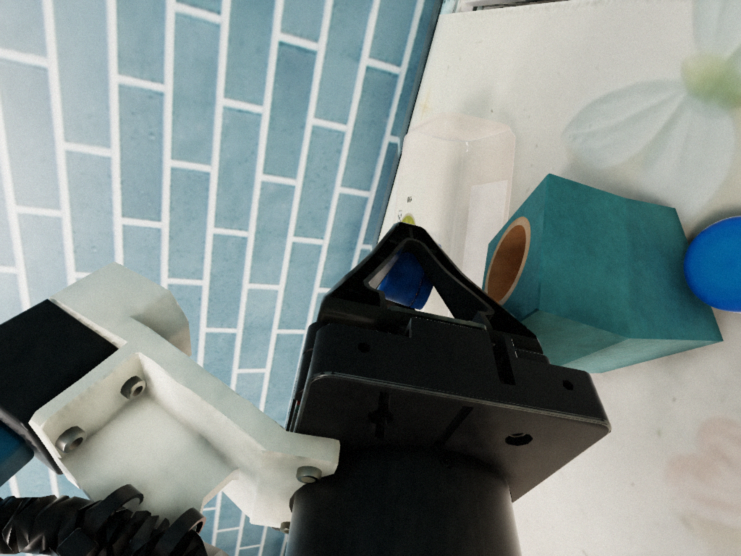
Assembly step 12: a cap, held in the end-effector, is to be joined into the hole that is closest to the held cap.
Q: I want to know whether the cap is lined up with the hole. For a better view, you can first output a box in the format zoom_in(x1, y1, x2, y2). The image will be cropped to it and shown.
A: zoom_in(370, 170, 570, 370)
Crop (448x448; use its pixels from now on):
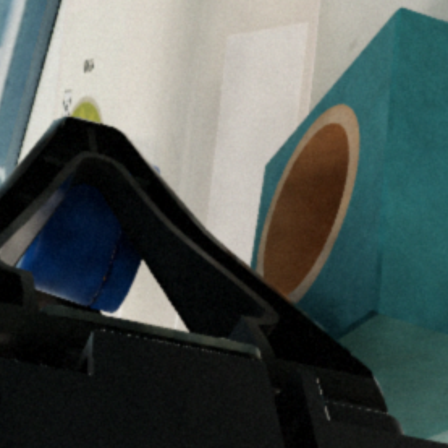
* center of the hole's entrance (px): (302, 210)
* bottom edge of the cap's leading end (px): (110, 312)
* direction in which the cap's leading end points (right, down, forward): [0.96, 0.29, 0.03]
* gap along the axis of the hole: 23.0 mm
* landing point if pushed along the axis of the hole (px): (244, 274)
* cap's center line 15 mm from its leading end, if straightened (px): (61, 217)
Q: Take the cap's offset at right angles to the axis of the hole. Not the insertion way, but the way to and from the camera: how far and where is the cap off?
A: 20.6 mm too far from the camera
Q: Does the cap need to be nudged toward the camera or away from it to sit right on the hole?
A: Toward it
